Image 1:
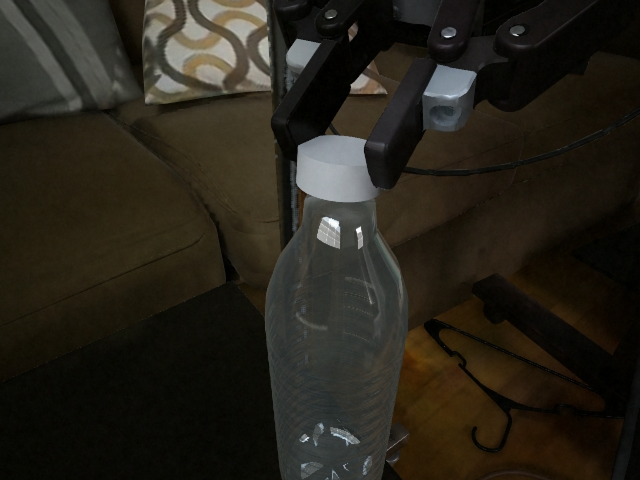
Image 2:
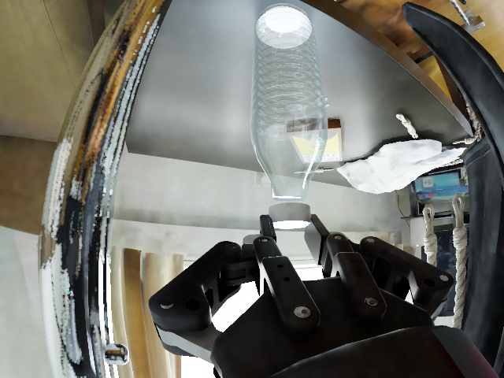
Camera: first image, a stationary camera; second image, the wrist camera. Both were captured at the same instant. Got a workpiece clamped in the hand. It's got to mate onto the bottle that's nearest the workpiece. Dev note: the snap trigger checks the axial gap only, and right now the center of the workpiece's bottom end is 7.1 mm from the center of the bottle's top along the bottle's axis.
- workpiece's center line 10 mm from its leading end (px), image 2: [289, 222]
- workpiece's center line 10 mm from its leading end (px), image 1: [342, 155]
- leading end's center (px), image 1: [339, 183]
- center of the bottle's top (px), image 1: [340, 201]

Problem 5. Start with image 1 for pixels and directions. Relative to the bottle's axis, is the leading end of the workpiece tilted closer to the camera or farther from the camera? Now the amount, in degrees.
closer, 6 degrees
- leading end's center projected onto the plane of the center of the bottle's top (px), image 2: [289, 198]
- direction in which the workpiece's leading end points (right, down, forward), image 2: [0.02, -0.94, 0.33]

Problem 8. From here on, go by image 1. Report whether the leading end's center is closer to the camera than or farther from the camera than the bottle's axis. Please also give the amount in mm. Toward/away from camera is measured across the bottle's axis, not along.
closer, 0.2 mm

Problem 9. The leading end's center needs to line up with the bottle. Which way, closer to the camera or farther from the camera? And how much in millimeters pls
farther, 0.2 mm
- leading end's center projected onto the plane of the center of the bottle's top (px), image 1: [338, 201]
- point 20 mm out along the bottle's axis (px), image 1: [342, 147]
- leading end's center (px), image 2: [289, 208]
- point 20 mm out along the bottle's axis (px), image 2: [289, 226]

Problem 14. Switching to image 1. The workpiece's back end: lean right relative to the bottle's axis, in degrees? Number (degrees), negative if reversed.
+4

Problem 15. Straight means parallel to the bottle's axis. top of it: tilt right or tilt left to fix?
left
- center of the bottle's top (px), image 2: [290, 198]
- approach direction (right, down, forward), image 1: [-0.01, 0.81, 0.59]

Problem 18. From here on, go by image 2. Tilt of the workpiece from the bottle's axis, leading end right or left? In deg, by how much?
left, 2 degrees

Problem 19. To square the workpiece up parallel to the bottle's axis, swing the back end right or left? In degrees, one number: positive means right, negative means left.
-2
